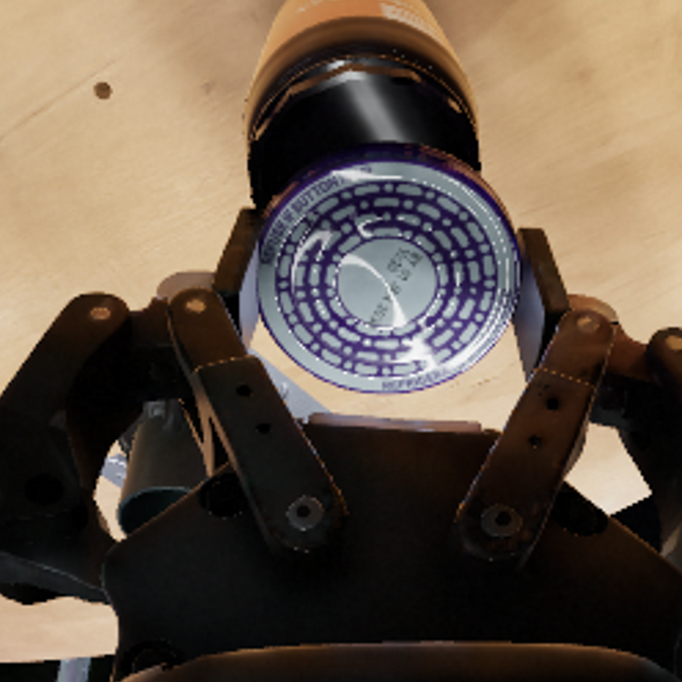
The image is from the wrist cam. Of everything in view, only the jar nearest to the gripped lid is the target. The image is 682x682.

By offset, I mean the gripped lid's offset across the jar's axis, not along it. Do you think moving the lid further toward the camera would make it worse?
No
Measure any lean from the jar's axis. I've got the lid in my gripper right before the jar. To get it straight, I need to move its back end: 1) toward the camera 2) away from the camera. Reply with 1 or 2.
2
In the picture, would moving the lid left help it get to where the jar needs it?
Yes
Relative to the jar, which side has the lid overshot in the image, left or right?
Right
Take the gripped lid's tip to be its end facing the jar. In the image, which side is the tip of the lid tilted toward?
Right
